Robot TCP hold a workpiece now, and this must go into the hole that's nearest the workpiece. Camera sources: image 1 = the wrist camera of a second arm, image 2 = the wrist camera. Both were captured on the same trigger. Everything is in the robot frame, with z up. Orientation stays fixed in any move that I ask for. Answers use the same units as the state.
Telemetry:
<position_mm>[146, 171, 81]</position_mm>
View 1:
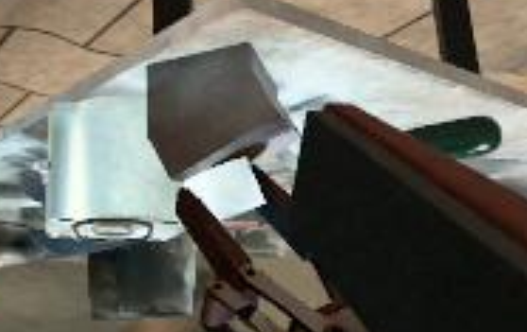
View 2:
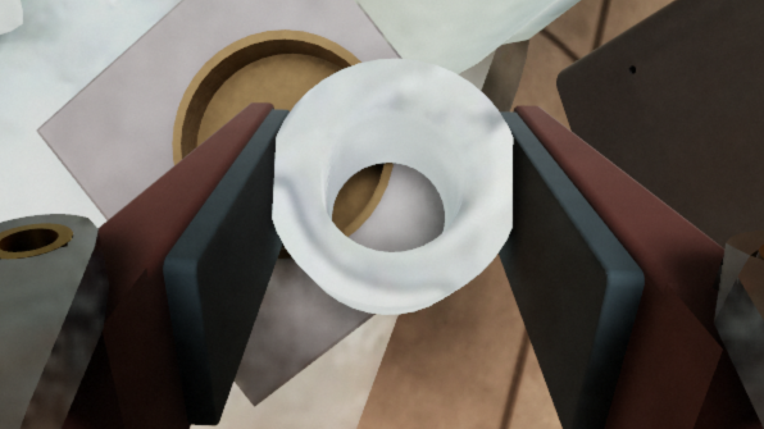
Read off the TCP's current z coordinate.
81 mm
